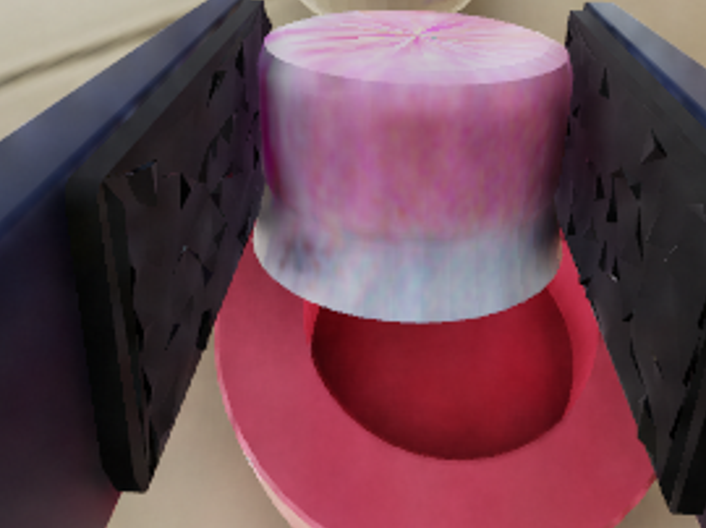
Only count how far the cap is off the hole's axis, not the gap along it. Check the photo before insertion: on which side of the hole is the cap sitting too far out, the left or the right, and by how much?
The left, 7.0 mm
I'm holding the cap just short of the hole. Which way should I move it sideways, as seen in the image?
Right.
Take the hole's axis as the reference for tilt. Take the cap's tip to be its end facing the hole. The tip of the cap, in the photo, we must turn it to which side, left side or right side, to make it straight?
left
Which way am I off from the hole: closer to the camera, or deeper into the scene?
Deeper into the scene.
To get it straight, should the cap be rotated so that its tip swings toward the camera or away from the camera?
Away from the camera
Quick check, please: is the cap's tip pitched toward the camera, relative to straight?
Yes
